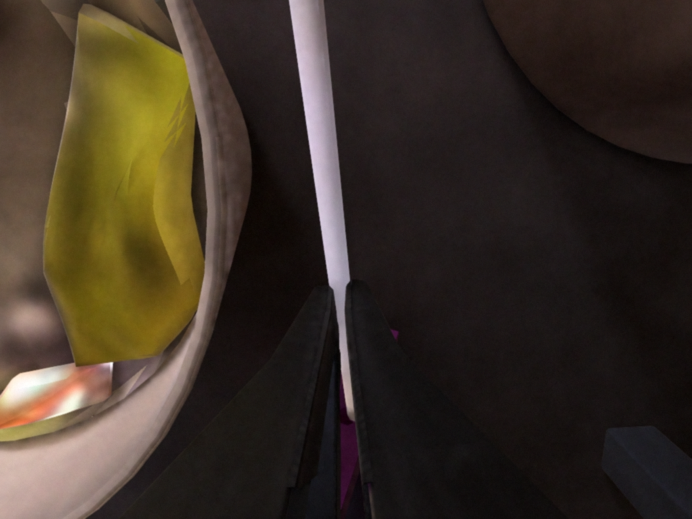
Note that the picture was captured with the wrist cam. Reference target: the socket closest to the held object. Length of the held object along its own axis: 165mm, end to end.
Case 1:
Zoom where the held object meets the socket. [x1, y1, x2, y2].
[300, 380, 400, 480]
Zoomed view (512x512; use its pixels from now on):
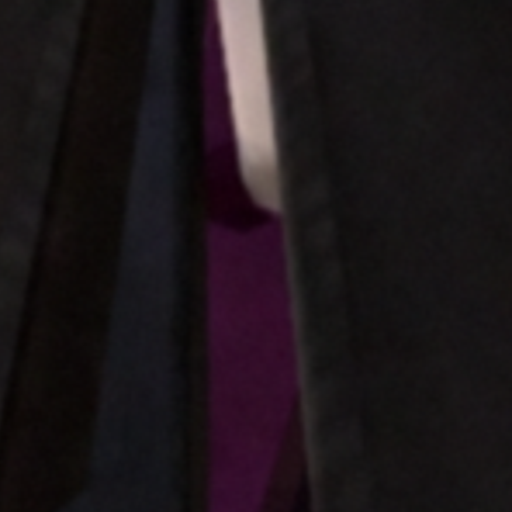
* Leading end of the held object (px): [281, 179]
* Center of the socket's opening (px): [240, 184]
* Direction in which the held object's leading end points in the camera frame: [0.06, 0.69, 0.72]
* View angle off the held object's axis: 21.9°
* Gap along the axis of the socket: 4 mm
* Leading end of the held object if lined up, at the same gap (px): [240, 163]
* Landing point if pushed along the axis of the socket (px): [281, 200]
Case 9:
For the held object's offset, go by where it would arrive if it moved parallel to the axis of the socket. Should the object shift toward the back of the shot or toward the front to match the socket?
Toward the back
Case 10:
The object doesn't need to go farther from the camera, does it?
Yes, it does.
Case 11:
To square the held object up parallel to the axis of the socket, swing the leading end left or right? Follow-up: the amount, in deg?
Can't tell exactly from this view: probably between 13.0° left and 18.0° right. A closer look or another angle would help.
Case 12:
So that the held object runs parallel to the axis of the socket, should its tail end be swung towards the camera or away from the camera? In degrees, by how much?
Unclear from this view: somewhere between 5.0° towards and 26.0° away. I'd look again from closer, or from another side.
